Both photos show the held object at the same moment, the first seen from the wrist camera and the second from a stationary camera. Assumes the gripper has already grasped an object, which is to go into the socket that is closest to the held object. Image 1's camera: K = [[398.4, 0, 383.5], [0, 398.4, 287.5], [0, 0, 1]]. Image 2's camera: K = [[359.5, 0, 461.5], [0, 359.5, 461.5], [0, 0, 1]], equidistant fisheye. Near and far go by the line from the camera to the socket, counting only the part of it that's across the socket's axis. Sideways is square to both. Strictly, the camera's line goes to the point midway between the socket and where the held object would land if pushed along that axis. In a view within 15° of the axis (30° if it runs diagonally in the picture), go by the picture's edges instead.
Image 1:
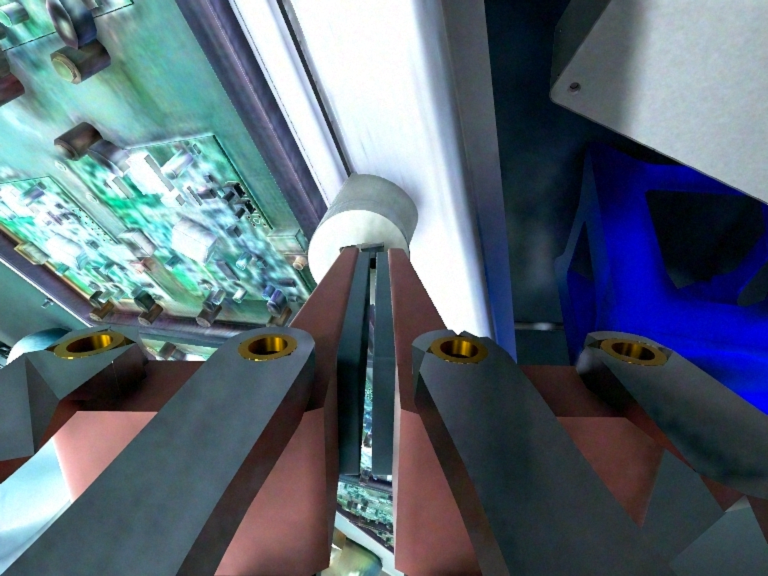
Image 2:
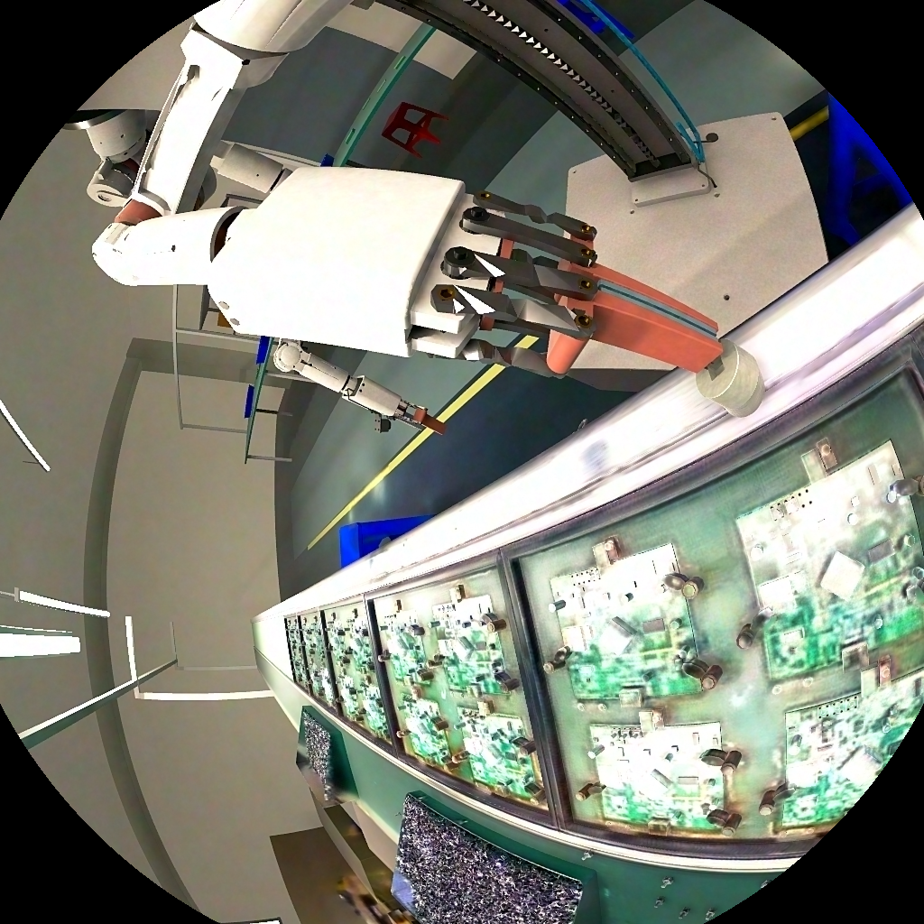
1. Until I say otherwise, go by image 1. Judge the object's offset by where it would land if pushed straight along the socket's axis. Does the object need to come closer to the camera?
No.

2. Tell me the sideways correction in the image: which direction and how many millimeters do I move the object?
Left, 4.1 mm

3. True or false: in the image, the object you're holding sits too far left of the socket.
False

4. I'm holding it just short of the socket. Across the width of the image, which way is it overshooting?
To the right.
